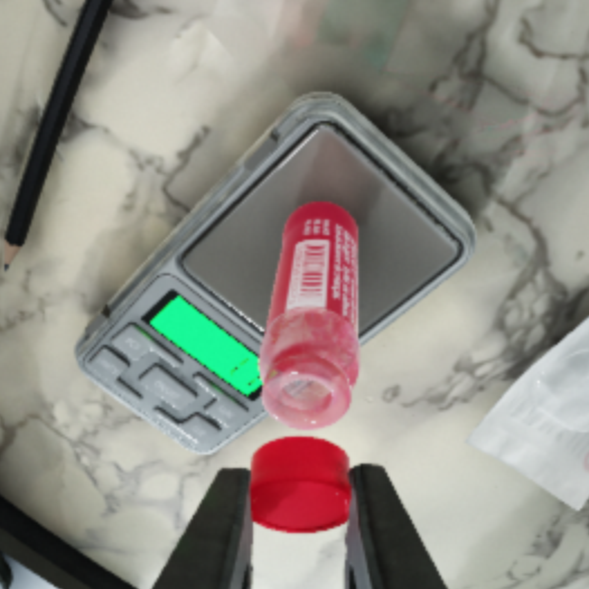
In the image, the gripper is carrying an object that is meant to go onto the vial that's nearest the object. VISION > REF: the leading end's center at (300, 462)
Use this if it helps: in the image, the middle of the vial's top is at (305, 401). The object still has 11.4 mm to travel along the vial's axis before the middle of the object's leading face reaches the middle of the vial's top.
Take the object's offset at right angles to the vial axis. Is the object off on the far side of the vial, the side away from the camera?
Yes
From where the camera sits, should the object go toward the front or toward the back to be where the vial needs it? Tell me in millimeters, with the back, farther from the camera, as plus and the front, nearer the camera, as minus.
-3.2 mm
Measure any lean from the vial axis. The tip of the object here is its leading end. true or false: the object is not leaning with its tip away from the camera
true
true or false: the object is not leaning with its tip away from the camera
true
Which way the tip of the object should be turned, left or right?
It should be turned to the right.
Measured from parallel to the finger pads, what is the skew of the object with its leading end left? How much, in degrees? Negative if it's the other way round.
0
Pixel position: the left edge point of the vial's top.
(260, 397)
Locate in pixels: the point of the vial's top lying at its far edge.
(302, 432)
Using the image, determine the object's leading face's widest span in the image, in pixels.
99 px
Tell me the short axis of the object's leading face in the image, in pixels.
52 px
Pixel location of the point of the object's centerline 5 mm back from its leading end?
(300, 488)
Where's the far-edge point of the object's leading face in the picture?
(297, 486)
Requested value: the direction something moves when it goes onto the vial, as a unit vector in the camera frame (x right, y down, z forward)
[0.09, -0.44, 0.90]
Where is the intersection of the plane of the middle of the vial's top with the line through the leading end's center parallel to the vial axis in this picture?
(305, 414)
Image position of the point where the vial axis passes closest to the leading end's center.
(301, 449)
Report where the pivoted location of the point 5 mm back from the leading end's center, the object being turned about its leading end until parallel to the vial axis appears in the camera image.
(298, 485)
